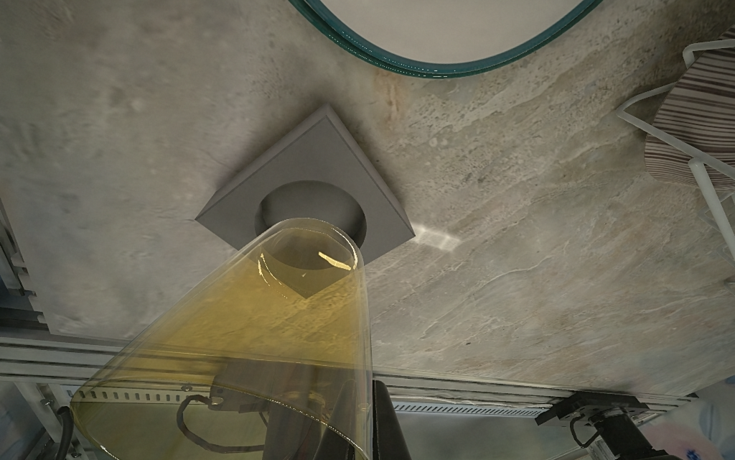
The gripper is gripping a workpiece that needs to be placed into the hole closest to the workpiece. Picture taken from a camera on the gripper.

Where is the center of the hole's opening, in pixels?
(312, 230)
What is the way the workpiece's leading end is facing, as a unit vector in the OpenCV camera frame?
[0.08, -0.51, 0.86]
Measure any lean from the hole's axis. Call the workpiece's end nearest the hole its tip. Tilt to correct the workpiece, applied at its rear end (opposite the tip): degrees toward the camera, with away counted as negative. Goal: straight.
-3°
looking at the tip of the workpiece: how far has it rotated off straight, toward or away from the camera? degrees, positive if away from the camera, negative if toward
+3°
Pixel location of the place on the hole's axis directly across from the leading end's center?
(310, 253)
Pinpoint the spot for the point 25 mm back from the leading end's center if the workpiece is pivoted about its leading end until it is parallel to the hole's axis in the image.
(308, 296)
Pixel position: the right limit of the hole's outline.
(365, 235)
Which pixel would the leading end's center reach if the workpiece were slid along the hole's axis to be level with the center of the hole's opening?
(313, 239)
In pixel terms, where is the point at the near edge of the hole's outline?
(317, 180)
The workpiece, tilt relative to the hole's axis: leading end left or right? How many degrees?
12° right
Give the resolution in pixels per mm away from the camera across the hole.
1.3
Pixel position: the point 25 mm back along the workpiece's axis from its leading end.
(298, 293)
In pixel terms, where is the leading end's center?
(311, 262)
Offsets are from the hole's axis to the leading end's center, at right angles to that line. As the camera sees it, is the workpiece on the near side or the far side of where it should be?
the far side
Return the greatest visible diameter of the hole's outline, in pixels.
113
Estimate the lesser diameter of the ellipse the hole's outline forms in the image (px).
89
